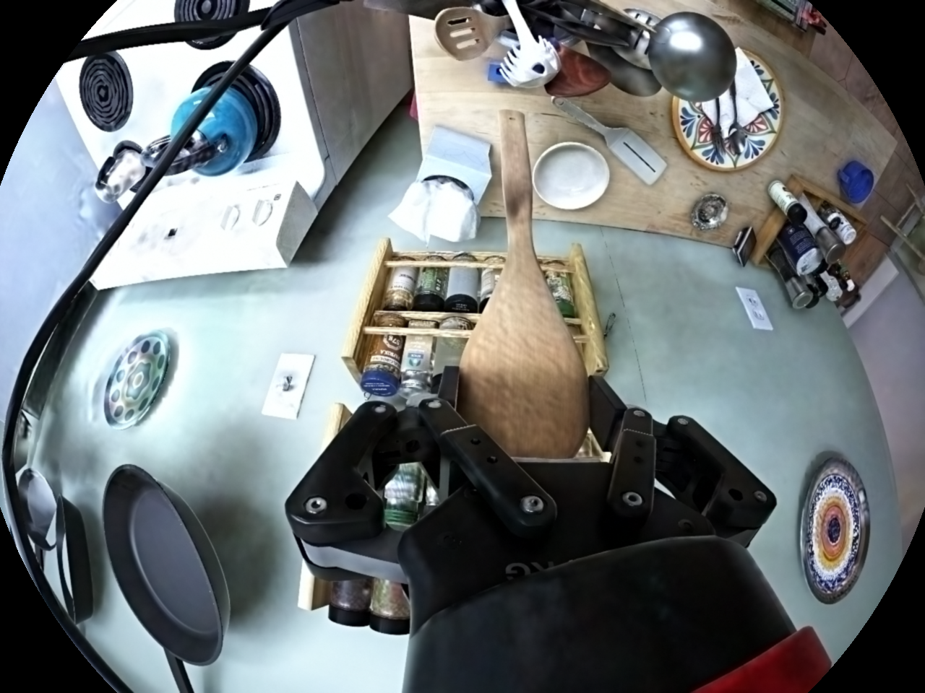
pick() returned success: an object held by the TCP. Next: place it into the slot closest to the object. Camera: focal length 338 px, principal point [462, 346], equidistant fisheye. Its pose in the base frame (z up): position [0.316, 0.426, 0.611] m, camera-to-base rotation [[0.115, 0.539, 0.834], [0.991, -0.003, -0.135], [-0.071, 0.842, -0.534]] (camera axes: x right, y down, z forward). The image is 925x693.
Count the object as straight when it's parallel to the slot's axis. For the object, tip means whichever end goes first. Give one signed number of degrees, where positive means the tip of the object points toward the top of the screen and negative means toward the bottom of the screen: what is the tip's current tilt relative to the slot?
7.0
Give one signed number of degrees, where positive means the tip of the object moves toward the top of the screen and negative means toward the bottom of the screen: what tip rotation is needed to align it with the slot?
-7.0
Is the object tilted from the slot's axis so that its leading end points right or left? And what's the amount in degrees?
0.1° right
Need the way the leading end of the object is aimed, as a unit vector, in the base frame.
[-0.12, 0.02, -0.99]
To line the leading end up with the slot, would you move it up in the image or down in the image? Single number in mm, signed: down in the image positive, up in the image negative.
-2.5
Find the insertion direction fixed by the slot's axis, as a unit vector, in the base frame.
[0.00, 0.00, -1.00]
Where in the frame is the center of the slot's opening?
[506, 72]
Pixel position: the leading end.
[510, 113]
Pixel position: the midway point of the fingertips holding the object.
[521, 383]
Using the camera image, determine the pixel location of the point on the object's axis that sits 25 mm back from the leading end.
[511, 123]
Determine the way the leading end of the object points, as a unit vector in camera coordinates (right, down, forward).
[0.07, -0.90, 0.43]
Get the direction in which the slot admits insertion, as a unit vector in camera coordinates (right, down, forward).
[0.07, -0.84, 0.53]
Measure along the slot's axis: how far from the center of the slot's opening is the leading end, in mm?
Can't tell exactly when looking along the axis: about 213 to 272 mm. A look from the side would settle it.
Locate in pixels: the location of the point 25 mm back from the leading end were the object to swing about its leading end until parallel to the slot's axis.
[512, 120]
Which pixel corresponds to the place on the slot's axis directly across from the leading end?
[514, 111]
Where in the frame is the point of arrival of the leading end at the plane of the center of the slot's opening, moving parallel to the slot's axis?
[504, 73]
